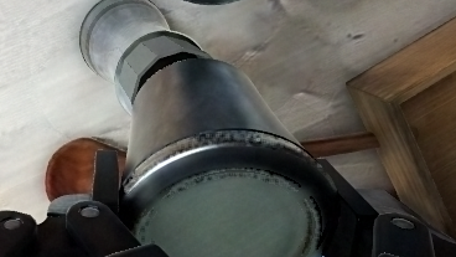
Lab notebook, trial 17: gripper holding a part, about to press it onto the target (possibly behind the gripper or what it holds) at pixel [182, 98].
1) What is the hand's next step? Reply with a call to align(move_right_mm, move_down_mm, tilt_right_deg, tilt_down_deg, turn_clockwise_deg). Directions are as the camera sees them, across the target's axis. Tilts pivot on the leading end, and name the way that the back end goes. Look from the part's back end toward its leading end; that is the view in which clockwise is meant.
align(-0.1, -0.7, 6, -18, 0)
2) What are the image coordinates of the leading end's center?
[194, 112]
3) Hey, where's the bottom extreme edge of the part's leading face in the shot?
[188, 161]
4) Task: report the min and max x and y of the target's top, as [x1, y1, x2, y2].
[132, 49, 230, 145]
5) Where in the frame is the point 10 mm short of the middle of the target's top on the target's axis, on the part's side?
[188, 105]
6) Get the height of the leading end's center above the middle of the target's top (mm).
17.2
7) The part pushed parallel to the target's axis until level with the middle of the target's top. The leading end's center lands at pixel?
[182, 100]
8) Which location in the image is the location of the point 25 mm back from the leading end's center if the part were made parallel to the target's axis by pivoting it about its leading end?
[215, 134]
